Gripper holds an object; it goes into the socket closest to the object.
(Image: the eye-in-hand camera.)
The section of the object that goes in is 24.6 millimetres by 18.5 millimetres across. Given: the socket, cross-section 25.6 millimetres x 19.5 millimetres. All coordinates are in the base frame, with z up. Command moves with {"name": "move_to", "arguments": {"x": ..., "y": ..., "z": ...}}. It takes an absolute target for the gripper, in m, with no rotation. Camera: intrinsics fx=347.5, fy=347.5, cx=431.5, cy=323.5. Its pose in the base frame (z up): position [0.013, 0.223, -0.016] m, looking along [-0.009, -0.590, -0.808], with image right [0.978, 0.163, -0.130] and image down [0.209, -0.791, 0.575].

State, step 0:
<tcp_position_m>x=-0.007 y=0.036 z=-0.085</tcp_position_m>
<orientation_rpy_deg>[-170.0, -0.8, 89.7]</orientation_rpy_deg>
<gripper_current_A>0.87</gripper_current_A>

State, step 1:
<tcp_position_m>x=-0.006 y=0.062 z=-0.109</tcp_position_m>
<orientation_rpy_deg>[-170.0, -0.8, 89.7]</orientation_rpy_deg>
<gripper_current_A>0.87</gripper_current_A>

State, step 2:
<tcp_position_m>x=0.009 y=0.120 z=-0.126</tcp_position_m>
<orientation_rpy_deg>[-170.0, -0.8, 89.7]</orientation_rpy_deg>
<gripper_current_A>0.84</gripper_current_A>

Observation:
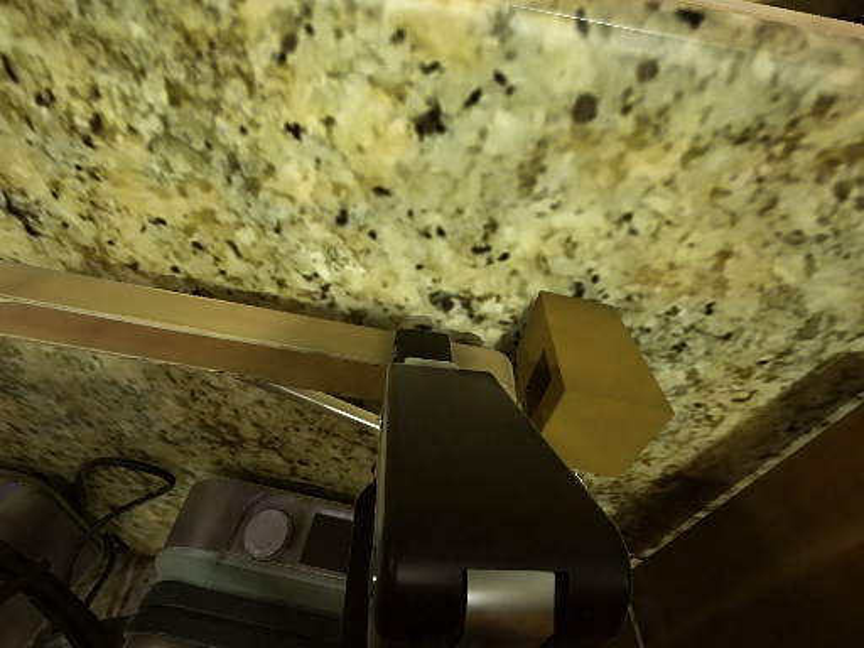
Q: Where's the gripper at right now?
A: x=0.009 y=0.120 z=-0.126
